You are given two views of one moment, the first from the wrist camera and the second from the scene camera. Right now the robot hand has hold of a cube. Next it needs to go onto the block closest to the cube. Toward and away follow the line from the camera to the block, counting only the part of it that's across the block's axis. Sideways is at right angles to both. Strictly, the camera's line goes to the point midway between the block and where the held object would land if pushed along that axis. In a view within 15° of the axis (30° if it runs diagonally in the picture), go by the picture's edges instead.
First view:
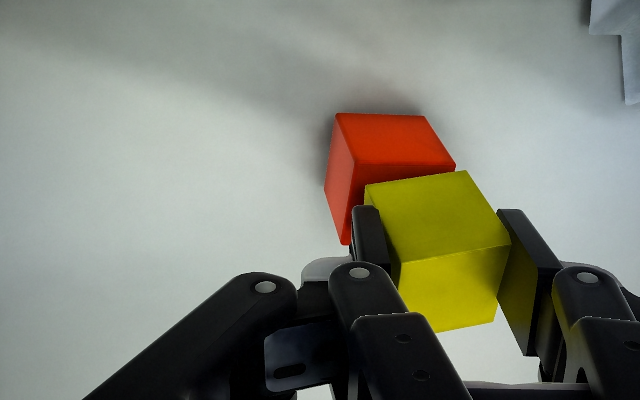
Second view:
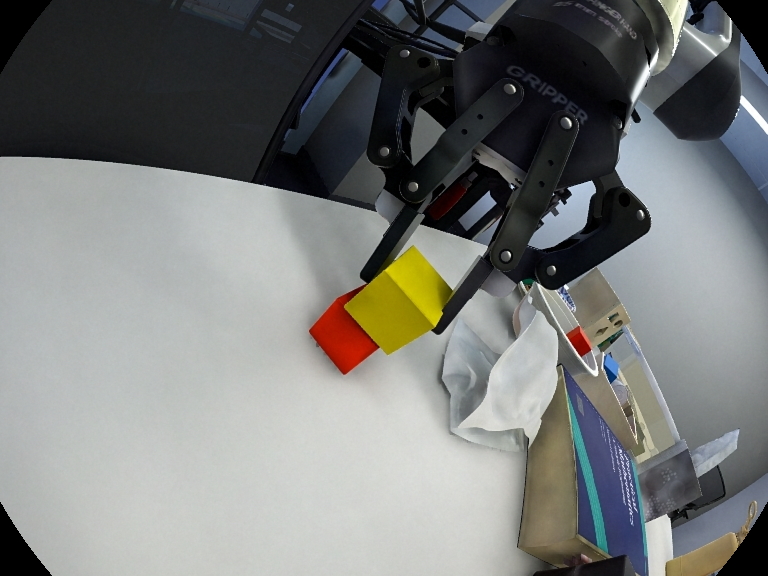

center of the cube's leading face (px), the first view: x=410, y=217
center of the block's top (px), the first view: x=398, y=207
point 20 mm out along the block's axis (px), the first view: x=419, y=251
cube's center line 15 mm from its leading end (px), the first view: x=429, y=254
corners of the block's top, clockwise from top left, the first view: x=356, y=162, x=458, y=163, x=435, y=246, x=340, y=248
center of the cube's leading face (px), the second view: x=380, y=314
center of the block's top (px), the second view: x=374, y=311
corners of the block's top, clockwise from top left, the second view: x=337, y=297, x=370, y=280, x=406, y=324, x=378, y=348
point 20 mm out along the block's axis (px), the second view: x=400, y=287
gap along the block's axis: 3.0 mm
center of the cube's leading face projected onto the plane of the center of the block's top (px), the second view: x=376, y=318
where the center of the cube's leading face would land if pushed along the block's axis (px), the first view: x=407, y=211
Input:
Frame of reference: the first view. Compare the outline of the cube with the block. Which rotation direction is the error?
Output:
Counterclockwise
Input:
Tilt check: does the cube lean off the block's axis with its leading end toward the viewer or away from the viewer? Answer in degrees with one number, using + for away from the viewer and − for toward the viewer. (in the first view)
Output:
-6
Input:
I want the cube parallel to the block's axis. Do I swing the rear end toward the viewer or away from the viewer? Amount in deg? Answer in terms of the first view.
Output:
6° toward
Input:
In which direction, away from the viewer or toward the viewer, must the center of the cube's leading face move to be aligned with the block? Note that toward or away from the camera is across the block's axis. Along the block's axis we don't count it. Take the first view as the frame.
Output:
toward
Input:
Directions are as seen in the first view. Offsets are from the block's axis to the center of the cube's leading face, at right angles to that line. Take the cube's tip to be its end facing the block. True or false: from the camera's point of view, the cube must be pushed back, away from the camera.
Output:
False
